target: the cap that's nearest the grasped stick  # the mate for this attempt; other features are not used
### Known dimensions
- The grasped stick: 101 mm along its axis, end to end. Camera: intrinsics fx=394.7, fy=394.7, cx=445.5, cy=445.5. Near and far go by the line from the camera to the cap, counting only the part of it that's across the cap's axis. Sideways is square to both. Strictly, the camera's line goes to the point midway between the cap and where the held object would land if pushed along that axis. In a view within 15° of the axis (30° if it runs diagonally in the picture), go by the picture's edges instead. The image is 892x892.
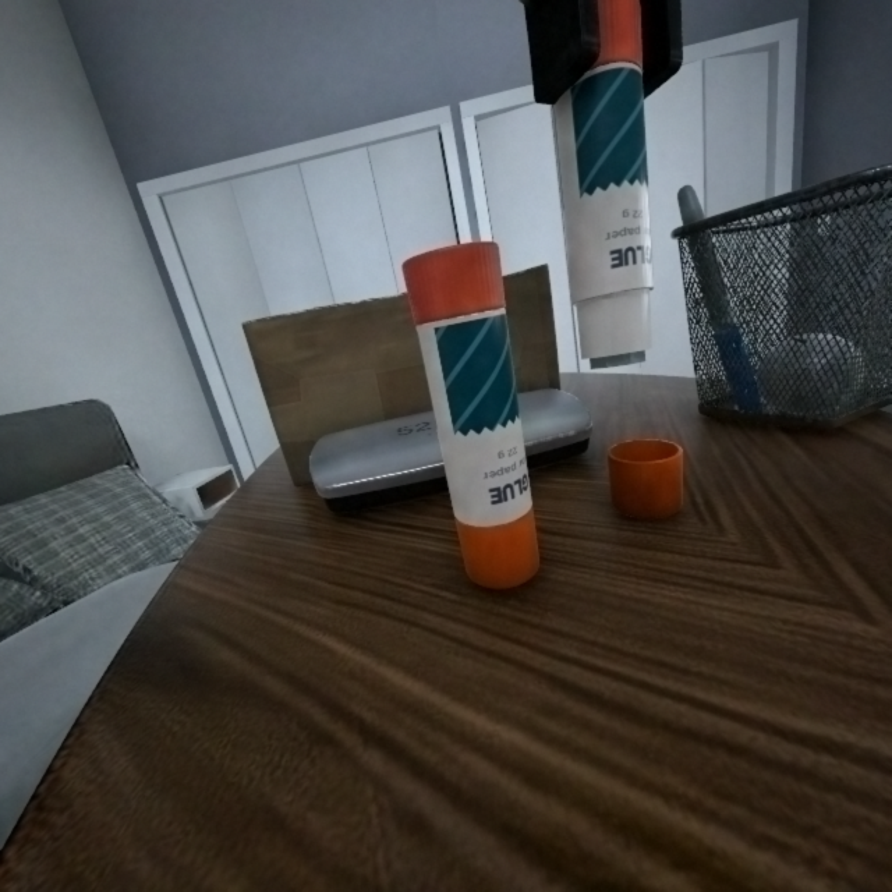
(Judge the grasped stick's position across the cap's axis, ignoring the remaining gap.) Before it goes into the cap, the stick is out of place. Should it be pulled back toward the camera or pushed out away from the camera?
Pushed out
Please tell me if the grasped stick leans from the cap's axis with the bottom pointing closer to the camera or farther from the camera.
closer
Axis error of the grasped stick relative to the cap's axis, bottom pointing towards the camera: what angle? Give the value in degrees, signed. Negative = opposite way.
6
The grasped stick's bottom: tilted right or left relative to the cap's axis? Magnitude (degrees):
1 degree right
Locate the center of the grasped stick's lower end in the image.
(616, 364)
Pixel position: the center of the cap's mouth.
(643, 450)
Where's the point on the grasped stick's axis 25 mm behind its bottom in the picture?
(610, 291)
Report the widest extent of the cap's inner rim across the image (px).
68
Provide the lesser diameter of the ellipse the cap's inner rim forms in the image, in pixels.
22
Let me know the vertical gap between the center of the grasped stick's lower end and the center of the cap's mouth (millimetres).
36
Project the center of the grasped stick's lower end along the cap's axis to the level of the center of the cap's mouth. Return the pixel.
(622, 457)
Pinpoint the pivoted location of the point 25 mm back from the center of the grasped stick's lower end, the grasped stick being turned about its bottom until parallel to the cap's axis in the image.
(612, 291)
